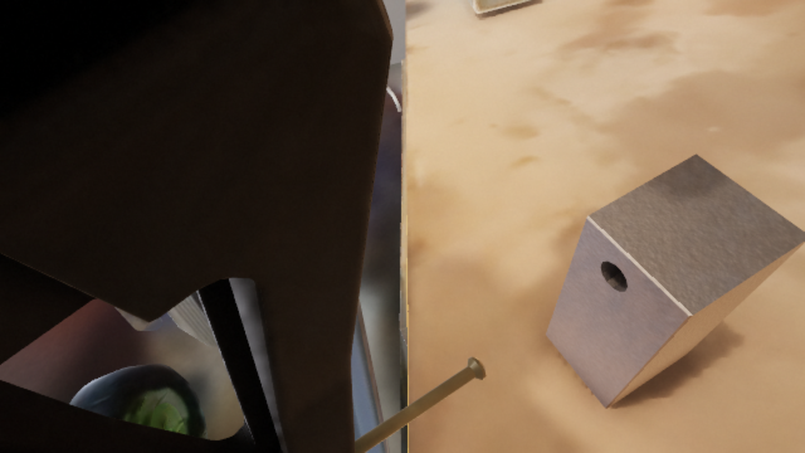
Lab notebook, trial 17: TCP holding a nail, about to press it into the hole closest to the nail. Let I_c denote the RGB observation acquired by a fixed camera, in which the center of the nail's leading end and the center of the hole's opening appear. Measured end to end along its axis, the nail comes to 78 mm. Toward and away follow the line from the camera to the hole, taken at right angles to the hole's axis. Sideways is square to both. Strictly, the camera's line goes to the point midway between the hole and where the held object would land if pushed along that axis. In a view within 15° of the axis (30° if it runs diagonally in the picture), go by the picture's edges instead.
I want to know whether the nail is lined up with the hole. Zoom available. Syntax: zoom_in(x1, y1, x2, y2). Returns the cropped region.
zoom_in(300, 23, 730, 453)
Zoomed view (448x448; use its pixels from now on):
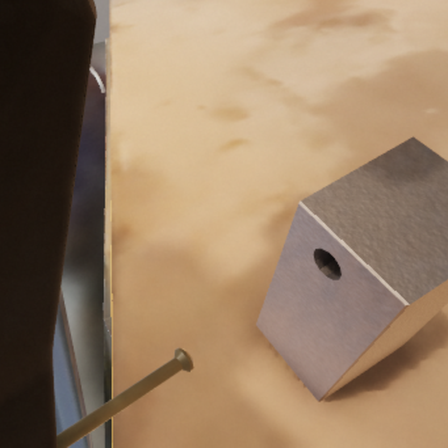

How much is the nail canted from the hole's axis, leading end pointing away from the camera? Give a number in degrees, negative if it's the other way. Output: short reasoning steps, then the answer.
If it were straight, the nail would be seen about 78° from end-on
It's seen about 67° from end-on
Its rear end leans 78 - 67 = 11° toward the camera, so its leading end points away from the camera
So: +11

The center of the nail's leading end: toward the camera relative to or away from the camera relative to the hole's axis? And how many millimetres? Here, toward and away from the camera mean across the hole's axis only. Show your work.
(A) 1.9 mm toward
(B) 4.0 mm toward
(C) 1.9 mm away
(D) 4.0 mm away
Leading end at (187, 357), hole at (327, 264)
Gap along the axis ≈ 33.6 mm
Pushed straight in, it lands at (326, 271)
Its miss has a component of 5.0 px away from the camera
Scale that way ≈ 2.57 px/mm
Offset = 5.0 / 2.57 = 1.9 mm
So: C
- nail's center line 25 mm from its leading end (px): (73, 433)
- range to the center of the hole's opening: 10.8 cm
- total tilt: 11 deg
